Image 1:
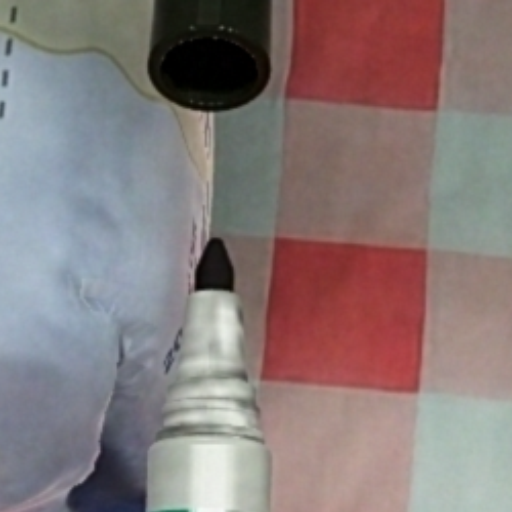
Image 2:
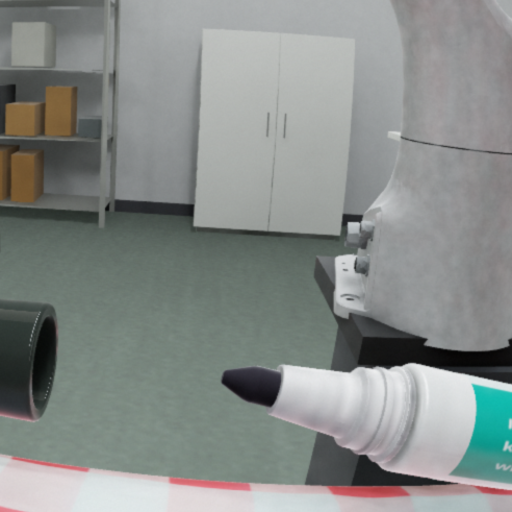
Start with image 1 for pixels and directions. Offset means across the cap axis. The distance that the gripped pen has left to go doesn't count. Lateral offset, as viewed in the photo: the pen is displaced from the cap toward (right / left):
Right

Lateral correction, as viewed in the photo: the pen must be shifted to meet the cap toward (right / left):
Left

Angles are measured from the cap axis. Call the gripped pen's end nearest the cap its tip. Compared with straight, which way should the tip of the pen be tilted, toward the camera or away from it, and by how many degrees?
Away from the camera, 12°

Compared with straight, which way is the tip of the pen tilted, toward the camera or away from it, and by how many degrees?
Toward the camera, 12°

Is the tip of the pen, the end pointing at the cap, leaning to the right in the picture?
No
